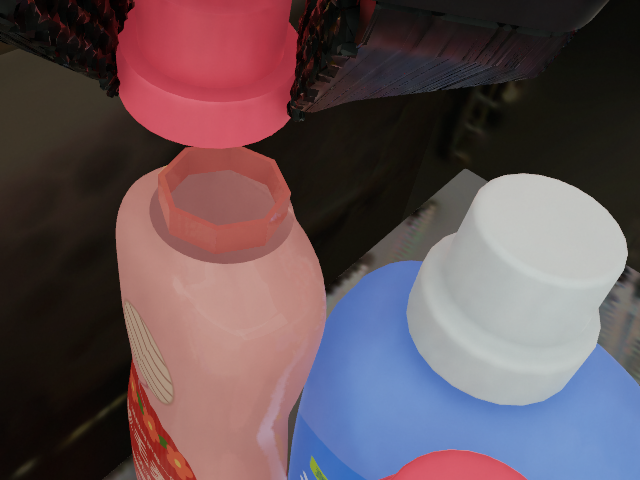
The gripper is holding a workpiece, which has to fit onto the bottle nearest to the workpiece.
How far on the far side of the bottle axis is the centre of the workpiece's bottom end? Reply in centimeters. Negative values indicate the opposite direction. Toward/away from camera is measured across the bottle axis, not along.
0.05

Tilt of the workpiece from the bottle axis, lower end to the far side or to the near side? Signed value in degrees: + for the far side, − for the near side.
7

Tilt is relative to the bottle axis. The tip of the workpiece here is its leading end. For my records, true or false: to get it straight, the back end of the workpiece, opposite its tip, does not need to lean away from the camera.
False
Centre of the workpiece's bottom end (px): [210, 83]
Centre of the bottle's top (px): [224, 183]
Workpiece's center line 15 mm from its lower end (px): [213, 21]
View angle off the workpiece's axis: 49°

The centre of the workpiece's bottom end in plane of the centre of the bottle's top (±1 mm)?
No
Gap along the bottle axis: 2.65 cm
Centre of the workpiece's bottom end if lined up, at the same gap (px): [232, 87]
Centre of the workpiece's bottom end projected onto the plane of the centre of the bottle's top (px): [205, 180]
